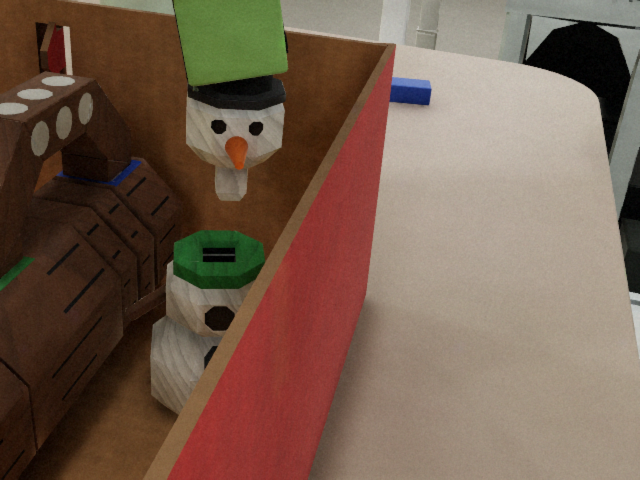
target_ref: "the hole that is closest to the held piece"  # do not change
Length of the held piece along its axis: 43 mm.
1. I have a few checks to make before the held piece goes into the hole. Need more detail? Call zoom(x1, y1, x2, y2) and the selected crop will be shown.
zoom(120, 120, 340, 340)
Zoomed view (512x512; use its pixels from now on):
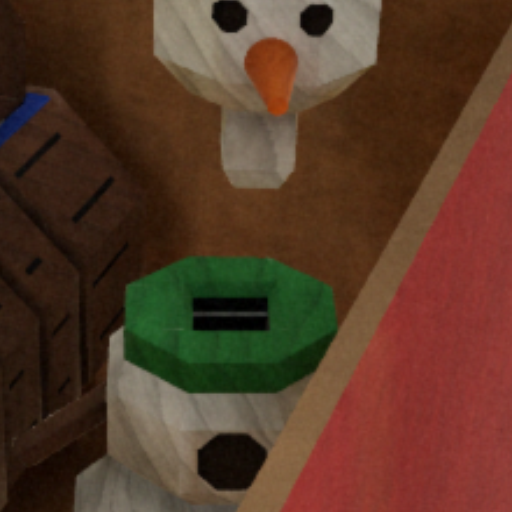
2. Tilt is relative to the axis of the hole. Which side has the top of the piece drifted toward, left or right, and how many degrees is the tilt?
Right, 2°
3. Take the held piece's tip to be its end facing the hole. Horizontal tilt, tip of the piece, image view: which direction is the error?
Left
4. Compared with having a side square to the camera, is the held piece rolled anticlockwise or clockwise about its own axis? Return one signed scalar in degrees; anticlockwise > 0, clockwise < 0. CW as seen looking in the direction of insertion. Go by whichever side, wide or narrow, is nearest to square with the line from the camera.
4
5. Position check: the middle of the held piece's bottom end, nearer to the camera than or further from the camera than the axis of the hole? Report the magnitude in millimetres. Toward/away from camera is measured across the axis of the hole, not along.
further, 0.4 mm
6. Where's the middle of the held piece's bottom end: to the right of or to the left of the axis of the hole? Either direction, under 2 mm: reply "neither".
right
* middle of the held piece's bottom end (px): (255, 178)
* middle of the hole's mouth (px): (231, 306)
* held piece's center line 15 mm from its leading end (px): (262, 58)
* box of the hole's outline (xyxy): [187, 284, 276, 328]
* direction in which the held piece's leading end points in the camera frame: [-0.11, 0.87, 0.48]
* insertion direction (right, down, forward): [-0.08, 0.87, 0.48]
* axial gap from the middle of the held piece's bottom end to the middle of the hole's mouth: 16.8 mm
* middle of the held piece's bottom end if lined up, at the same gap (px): (233, 179)
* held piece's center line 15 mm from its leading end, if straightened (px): (258, 58)
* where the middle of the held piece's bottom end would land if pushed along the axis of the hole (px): (251, 304)
